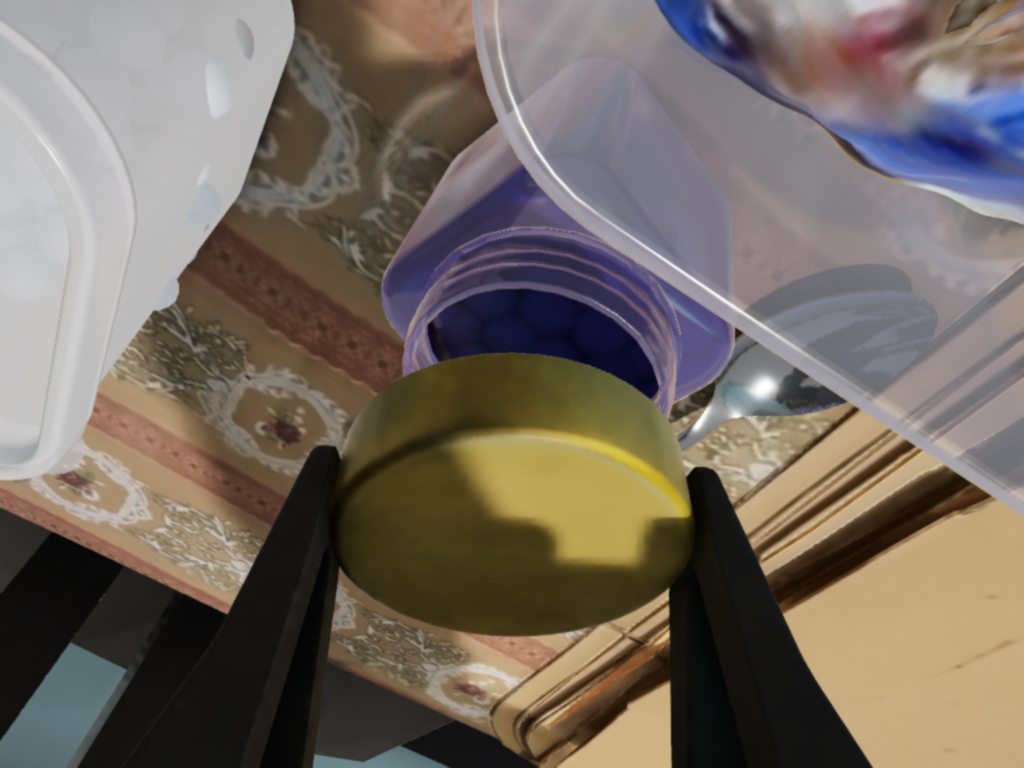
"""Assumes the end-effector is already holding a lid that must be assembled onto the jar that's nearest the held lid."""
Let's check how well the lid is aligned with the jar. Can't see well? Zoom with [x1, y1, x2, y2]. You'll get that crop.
[270, 180, 830, 740]
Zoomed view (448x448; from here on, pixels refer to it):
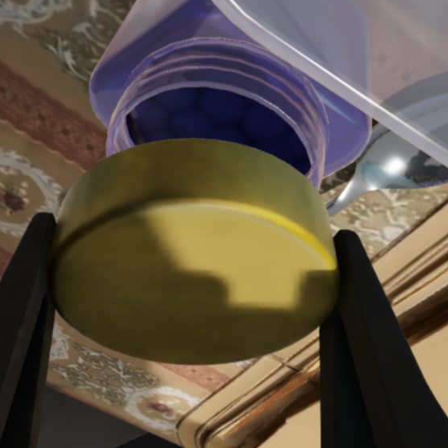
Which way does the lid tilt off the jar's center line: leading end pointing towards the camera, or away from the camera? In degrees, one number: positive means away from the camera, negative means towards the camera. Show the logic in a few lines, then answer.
Leading end at (193, 236)
10 mm back along its center line: (193, 275)
If it were straight, that would be at (183, 272)
The difference has a component of 0.9 px away from the camera
At about 3.06 px/mm, that's 0.9 / 3.06 = 0.3 mm
Its tail end leans asin(0.3 / 10) = 2° that way, so its leading end points towards the camera
So: -2
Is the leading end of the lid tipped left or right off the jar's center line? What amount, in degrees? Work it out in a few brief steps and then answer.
Leading end at (193, 236)
10 mm back along its center line: (193, 275)
If it were straight, that would be at (183, 272)
The difference has a component of 9.7 px right
At about 4.97 px/mm, that's 9.7 / 4.97 = 2.0 mm
Its tail end leans asin(2.0 / 10) = 12° that way, so its leading end points left
So: Left, 12°
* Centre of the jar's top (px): (209, 172)
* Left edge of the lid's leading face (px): (58, 220)
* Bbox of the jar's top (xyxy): [105, 81, 318, 246]
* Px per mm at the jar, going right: 4.2
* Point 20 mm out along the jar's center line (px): (192, 233)
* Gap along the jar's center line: 20.8 mm
